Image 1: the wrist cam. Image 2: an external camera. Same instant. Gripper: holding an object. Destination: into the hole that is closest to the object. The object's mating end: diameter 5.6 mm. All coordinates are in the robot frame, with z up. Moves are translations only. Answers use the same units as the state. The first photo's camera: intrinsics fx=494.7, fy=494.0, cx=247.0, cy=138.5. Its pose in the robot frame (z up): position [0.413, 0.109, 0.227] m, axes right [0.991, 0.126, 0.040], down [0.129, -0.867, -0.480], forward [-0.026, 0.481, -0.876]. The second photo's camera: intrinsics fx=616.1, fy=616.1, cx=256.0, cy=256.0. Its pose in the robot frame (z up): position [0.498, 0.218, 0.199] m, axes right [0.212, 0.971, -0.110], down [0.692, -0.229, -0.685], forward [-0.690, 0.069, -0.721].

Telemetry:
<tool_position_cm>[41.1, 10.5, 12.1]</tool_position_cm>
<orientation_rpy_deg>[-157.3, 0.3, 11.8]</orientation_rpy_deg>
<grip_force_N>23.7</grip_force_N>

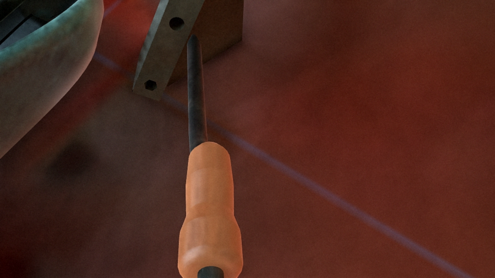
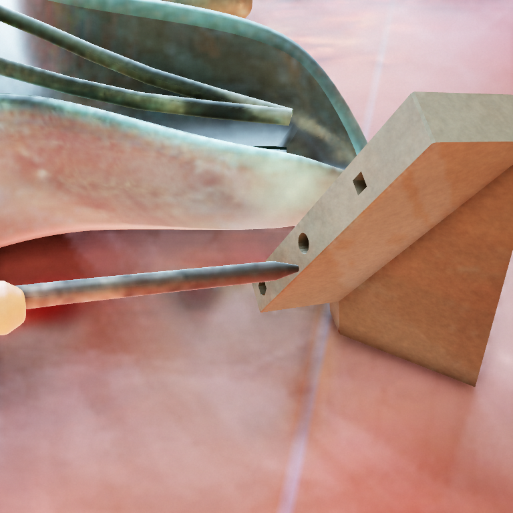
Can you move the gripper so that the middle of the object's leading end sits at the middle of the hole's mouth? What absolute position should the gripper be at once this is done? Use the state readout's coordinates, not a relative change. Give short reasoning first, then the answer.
Now at [41.1, 10.5, 12.1]
Move by [-0.8, 0.4, 0.2]
x: 41.1 - 0.8 = 40.3
y: 10.5 + 0.4 = 10.9
z: 12.1 + 0.2 = 12.3
Answer: [40.3, 10.9, 12.3]
